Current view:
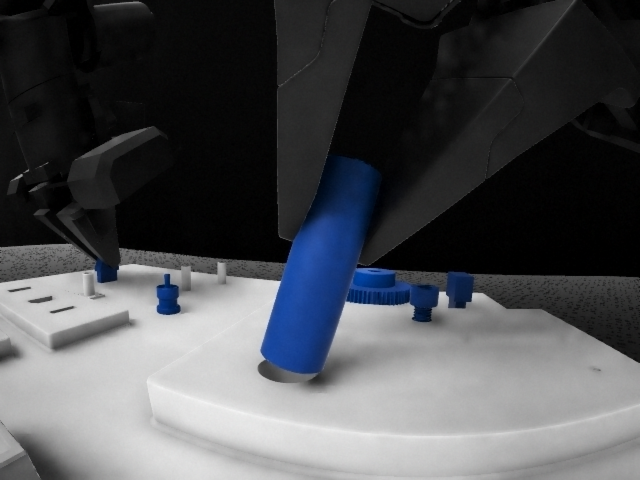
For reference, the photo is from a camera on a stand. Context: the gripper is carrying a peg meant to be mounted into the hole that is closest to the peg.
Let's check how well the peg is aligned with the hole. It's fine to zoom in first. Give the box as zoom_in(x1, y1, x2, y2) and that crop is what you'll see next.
zoom_in(120, 100, 470, 450)
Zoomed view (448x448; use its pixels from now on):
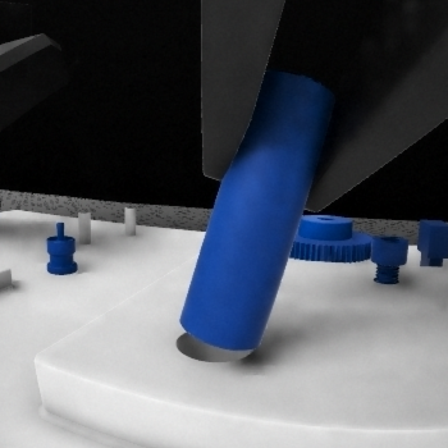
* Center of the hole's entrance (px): (215, 342)
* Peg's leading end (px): (219, 333)
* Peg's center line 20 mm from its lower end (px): (250, 234)
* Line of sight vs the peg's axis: 70.6 deg
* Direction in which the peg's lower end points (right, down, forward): [-0.30, 0.95, -0.07]
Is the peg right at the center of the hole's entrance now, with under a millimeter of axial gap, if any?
No
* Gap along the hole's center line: 6 mm
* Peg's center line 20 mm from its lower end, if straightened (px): (221, 231)
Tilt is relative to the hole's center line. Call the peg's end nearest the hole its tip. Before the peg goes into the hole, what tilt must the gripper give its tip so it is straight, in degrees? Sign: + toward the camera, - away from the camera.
-5.3°
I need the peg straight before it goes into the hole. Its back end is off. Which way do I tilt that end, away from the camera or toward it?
Toward the camera.
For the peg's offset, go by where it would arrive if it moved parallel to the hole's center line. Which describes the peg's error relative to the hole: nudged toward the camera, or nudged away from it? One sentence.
It's nudged toward the camera.
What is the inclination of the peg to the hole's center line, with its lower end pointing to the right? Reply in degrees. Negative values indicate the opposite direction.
-15.4
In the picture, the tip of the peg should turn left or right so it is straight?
right
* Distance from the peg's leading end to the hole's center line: 8 mm
